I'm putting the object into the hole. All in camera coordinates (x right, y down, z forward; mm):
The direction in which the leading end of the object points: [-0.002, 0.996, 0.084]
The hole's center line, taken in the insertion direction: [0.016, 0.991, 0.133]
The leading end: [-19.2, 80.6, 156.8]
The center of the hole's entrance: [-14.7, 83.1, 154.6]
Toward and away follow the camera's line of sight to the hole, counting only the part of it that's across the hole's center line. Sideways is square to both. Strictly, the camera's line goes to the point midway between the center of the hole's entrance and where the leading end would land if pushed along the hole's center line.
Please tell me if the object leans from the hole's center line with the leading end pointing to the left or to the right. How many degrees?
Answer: 1 deg left

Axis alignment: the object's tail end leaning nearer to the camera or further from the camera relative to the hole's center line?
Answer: further

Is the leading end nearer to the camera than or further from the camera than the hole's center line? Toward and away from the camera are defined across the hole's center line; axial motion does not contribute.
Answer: further

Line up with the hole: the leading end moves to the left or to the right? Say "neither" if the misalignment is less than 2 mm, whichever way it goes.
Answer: right
